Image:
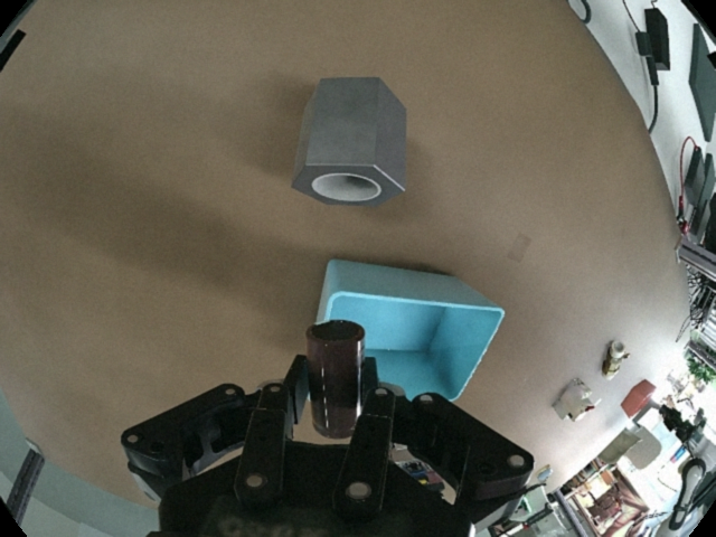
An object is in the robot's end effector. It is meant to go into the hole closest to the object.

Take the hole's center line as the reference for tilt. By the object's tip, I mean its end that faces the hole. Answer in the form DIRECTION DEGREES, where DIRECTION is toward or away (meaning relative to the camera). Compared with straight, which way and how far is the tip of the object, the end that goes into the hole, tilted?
toward 19.9

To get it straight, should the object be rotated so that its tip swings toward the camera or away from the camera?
Away from the camera

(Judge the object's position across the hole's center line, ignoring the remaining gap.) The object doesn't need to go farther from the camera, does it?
No, it doesn't.

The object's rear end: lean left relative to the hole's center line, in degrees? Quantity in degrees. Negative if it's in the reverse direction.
-4.9

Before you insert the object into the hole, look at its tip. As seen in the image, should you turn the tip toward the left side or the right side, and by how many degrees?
The right side, 4.9 degrees

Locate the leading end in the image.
[335, 330]

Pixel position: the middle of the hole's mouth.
[346, 188]

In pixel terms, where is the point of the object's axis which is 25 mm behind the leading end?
[336, 373]

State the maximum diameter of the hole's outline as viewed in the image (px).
63 px

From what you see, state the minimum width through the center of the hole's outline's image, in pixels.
24 px

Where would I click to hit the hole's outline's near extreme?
[347, 175]

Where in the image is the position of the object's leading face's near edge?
[335, 343]

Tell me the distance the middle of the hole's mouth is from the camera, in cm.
14.9 cm

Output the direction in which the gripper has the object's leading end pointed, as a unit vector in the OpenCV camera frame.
[0.01, -0.98, -0.22]

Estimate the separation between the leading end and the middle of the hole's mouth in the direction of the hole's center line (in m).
0.070 m

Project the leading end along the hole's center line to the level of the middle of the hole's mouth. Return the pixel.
[346, 192]

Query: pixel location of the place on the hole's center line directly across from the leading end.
[334, 330]

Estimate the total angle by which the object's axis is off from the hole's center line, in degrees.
20.5°
